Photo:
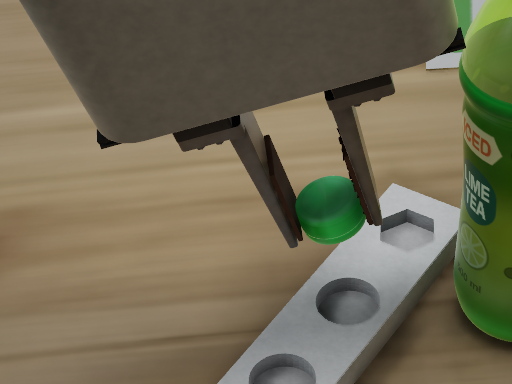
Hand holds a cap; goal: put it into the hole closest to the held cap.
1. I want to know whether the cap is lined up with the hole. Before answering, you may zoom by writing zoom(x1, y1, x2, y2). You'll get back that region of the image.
zoom(190, 150, 420, 380)
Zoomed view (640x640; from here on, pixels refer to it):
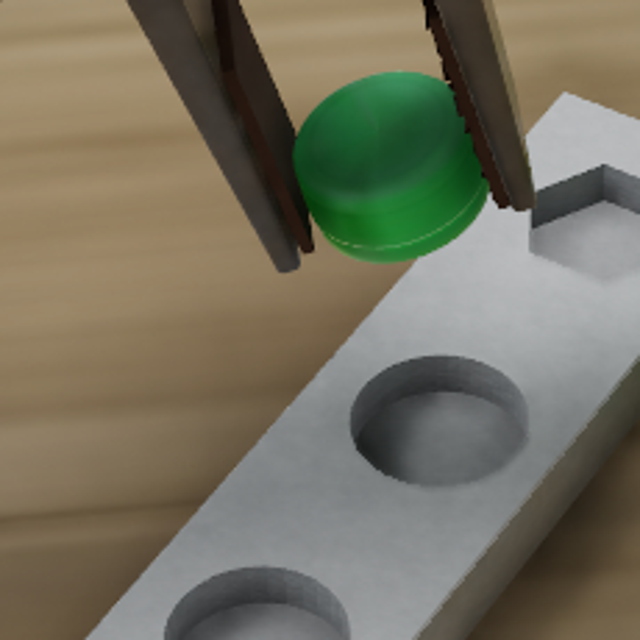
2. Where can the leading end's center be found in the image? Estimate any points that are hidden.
(403, 196)
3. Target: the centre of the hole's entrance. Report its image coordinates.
(439, 419)
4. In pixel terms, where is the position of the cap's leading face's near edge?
(407, 261)
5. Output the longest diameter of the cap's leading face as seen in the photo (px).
180 px
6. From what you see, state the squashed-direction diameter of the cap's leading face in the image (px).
124 px
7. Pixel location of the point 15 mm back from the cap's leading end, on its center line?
(378, 133)
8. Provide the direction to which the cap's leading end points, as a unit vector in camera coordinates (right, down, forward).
[0.31, 0.69, 0.66]
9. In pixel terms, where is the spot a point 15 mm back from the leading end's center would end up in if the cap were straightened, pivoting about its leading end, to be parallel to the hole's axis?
(400, 128)
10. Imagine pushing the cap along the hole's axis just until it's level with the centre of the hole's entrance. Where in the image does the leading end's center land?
(414, 411)
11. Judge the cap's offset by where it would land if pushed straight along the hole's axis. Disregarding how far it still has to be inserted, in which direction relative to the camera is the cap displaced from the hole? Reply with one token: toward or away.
away
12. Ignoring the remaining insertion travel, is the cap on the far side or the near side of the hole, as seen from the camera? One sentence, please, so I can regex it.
It is on the far side.
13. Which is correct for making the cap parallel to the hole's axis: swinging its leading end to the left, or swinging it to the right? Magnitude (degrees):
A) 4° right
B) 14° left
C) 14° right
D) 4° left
B
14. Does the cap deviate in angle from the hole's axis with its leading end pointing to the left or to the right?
right
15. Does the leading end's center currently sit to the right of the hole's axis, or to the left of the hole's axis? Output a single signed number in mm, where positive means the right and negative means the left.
-4.2
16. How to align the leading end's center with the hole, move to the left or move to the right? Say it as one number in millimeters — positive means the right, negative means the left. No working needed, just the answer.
4.2
